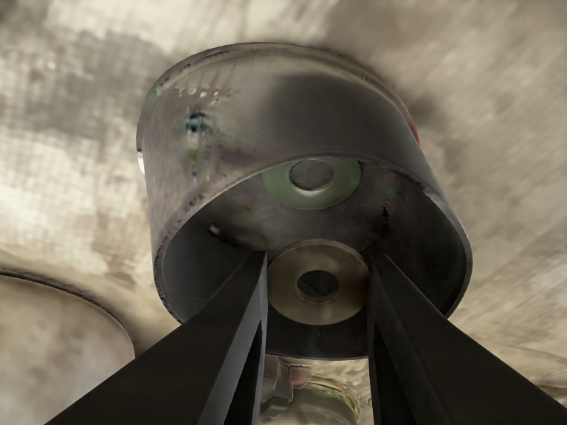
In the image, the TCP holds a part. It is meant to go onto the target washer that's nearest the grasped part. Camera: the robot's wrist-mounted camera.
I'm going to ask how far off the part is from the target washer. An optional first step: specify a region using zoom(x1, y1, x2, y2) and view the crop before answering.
zoom(210, 110, 480, 380)
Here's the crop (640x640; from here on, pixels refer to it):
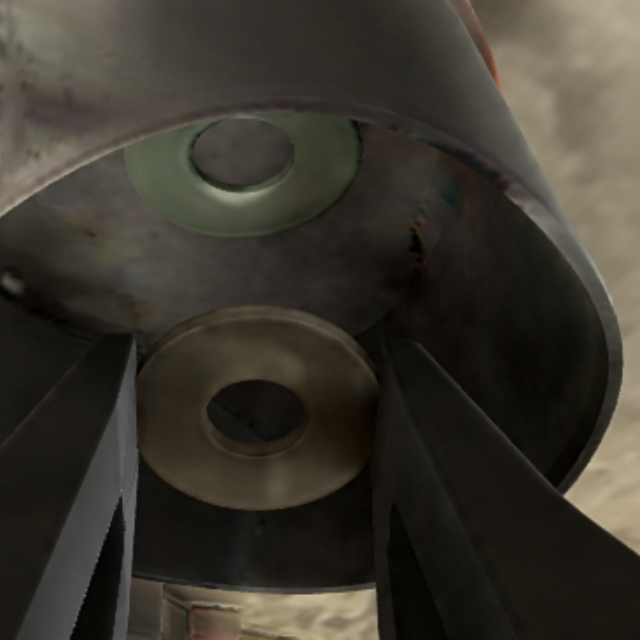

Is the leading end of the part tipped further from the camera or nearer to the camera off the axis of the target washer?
Further

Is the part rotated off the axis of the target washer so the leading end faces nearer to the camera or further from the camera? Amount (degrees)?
13.1° further

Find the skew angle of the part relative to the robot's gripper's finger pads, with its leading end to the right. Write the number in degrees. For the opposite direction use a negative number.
-0.1

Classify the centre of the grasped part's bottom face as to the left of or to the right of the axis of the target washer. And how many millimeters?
0.4 mm right

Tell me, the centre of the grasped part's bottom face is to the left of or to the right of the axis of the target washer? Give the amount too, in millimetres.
0.4 mm right

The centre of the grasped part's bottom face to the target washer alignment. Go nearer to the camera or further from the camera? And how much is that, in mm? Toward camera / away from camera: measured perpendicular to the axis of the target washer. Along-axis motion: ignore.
0.2 mm nearer

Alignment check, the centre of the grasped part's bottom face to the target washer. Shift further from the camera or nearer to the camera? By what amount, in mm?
0.2 mm nearer
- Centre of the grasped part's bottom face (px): [255, 405]
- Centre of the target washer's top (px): [243, 157]
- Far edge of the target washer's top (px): [246, 239]
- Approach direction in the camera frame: [0.01, -0.73, 0.68]
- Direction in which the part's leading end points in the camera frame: [0.05, -0.56, 0.83]
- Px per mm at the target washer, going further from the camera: 6.6
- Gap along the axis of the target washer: 33.3 mm
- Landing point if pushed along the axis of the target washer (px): [247, 158]
